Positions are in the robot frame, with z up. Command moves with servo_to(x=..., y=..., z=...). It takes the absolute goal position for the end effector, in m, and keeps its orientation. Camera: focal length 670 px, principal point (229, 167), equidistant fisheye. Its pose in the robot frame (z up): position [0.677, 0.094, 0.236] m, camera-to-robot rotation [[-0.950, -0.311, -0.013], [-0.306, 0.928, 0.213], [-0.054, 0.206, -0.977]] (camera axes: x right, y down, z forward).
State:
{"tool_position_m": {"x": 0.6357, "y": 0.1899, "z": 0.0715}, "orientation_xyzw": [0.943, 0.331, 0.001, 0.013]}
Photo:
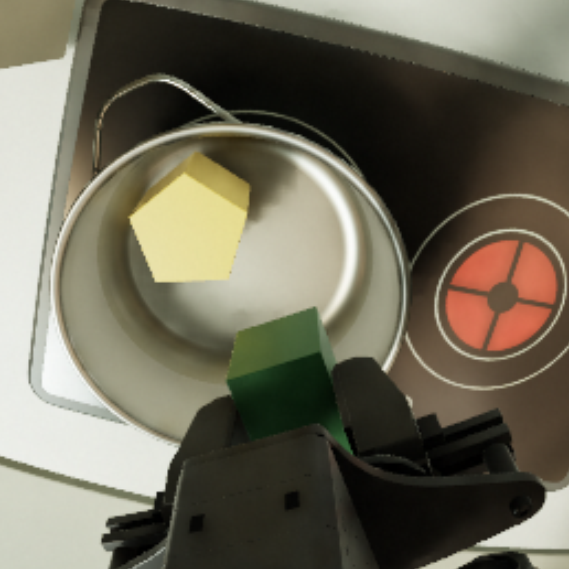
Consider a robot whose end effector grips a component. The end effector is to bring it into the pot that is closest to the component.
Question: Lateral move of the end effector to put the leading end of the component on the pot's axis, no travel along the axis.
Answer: servo_to(x=0.6620, y=0.1808, z=0.0715)
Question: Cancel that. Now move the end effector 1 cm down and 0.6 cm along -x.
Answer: servo_to(x=0.6297, y=0.1899, z=0.0615)
